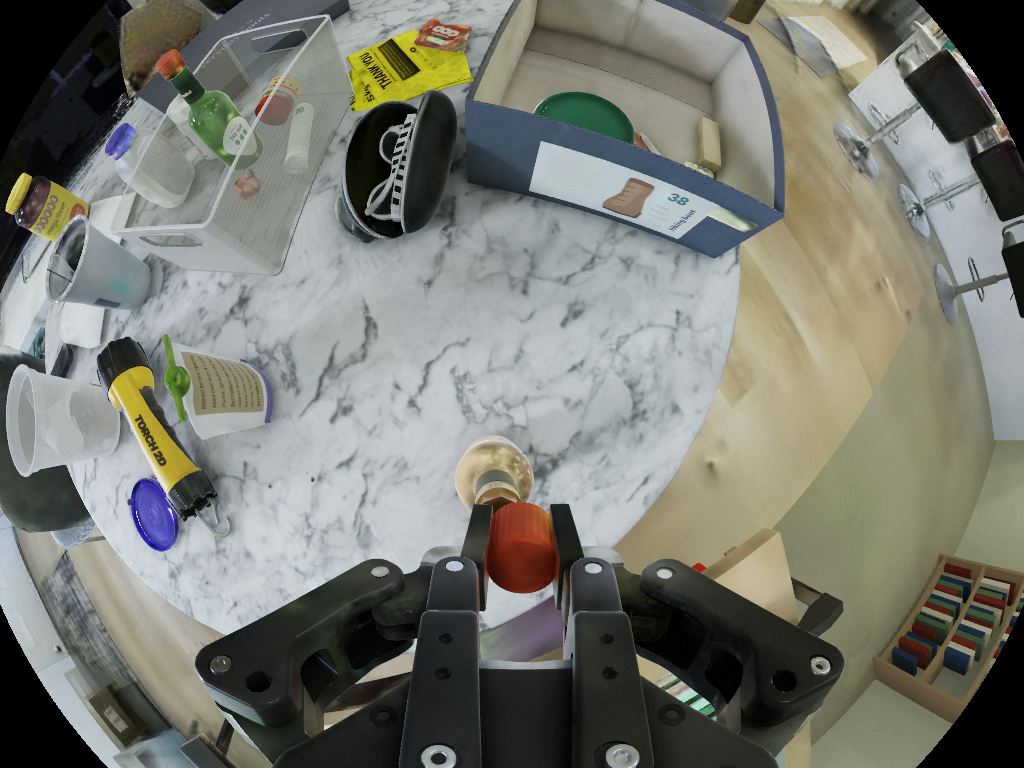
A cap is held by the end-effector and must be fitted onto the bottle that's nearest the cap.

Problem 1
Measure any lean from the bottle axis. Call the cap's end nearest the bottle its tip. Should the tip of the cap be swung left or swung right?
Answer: It should be swung left.

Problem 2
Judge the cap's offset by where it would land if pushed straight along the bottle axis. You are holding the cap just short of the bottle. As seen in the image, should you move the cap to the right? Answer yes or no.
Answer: No

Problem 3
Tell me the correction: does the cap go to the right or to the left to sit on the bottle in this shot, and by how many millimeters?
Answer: To the left, 7.0 millimeters

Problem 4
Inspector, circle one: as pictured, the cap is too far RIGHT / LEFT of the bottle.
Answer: Right

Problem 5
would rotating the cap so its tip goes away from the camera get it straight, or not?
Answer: yes

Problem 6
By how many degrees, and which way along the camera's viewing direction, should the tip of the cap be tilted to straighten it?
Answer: 13° away from the camera

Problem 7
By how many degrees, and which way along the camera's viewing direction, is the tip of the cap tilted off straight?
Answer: 13° toward the camera
